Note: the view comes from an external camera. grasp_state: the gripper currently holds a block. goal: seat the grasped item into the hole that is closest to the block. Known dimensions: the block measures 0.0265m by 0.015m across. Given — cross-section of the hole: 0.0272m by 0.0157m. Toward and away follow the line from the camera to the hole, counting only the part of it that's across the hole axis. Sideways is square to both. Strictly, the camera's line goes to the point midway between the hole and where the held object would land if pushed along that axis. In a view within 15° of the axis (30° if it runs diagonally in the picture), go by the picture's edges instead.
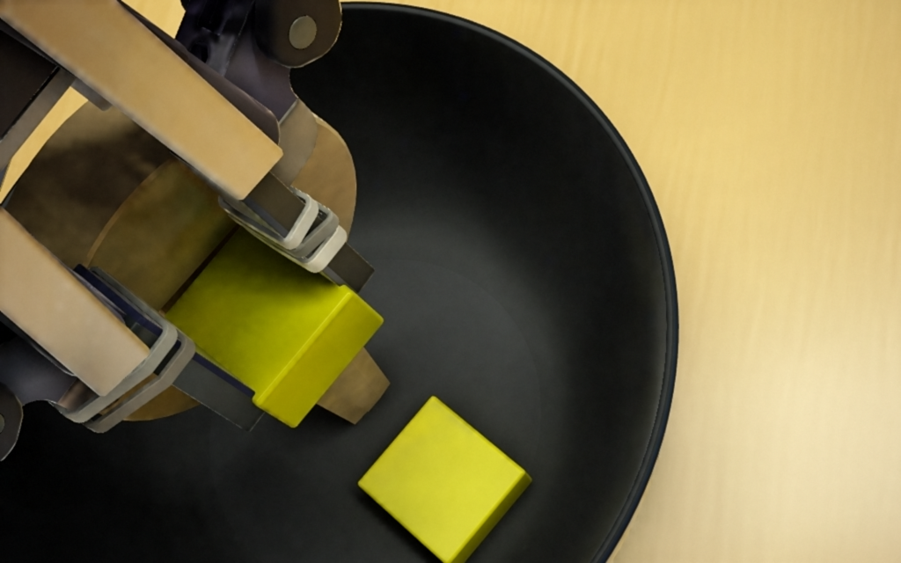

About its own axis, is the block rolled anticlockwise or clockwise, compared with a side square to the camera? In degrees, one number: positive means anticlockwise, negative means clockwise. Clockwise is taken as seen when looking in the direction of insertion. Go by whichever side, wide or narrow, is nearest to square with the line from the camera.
2
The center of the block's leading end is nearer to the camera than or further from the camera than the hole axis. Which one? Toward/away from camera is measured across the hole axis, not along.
Nearer
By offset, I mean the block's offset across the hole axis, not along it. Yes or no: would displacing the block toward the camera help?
No
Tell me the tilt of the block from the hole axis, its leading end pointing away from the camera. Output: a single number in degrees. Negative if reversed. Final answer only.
4
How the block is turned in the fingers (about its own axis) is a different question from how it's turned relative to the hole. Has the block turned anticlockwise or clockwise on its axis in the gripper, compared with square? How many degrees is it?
0°
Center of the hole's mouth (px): (223, 274)
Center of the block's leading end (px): (226, 278)
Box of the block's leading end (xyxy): [160, 209, 288, 344]
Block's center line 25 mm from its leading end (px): (307, 348)
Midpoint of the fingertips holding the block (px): (281, 326)
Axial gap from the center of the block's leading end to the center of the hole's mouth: 2.2 mm
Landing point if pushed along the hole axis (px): (219, 272)
